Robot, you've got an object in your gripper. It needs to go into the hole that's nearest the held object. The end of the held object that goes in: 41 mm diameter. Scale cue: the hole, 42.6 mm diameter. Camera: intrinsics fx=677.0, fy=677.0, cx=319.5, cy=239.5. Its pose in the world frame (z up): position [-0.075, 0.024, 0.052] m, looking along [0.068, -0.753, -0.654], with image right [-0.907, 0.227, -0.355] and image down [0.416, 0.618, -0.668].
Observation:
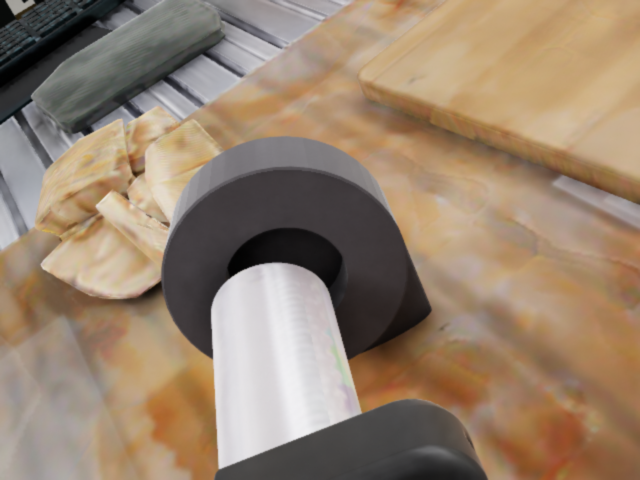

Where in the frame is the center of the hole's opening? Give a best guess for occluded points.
(286, 281)
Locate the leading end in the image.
(271, 308)
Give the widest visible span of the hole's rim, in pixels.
122 px
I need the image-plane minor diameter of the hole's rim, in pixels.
103 px
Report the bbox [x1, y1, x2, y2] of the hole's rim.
[225, 227, 347, 331]
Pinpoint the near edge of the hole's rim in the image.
(283, 227)
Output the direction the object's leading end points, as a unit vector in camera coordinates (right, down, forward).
[-0.16, -0.59, 0.79]
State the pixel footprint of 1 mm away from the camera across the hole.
2.4
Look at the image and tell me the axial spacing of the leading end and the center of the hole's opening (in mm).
6.6 mm
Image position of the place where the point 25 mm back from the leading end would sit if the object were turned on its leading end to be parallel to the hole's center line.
(273, 353)
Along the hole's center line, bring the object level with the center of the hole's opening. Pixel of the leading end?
(270, 297)
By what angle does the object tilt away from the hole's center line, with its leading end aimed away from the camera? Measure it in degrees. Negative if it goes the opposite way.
-8
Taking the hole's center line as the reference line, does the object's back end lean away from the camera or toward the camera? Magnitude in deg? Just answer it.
away, 8 degrees
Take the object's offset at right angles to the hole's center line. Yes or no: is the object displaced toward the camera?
No
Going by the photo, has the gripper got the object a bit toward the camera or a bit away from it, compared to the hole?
A bit away from the camera, 5.9 mm.
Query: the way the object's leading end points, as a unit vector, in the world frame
[-0.04, -1.00, -0.07]
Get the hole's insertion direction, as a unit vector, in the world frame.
[-0.06, -0.97, -0.22]
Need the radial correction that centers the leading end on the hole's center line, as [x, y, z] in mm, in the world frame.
[-7.7, -0.3, 3.3]
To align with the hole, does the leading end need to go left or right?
right
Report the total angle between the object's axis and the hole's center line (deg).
9 degrees
